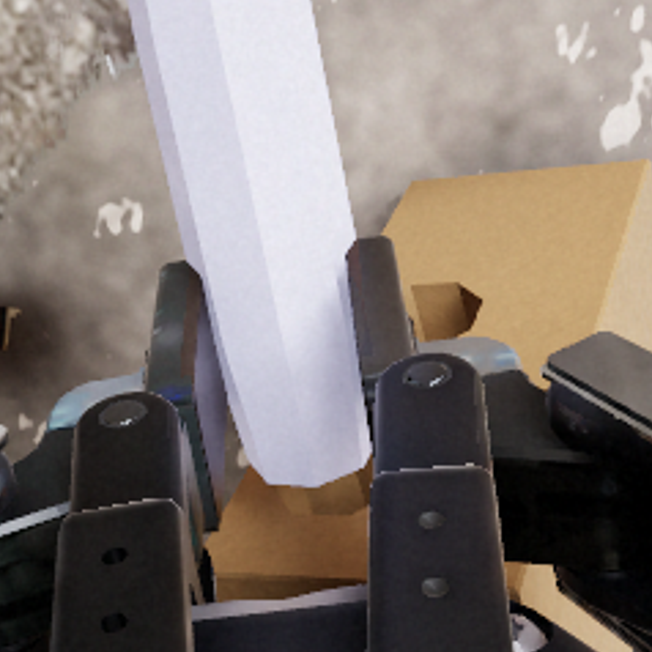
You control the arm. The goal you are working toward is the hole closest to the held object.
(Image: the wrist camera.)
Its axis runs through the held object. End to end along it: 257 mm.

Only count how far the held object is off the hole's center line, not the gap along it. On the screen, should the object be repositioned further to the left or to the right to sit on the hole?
It should be repositioned further to the right.

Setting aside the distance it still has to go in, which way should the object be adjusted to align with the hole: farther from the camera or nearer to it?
Farther

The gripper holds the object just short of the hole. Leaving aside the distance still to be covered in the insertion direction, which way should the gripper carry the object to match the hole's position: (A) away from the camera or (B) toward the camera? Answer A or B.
A

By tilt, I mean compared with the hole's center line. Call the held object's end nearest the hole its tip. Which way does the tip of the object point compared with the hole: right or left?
Left

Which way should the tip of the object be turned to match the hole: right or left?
Right

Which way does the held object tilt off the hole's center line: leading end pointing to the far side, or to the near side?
near side

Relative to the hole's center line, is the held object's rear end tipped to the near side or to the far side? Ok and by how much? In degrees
2° to the far side
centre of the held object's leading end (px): (313, 449)
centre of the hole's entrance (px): (344, 467)
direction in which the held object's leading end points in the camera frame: [0.19, 0.86, 0.46]
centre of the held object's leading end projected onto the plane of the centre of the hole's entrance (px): (332, 506)
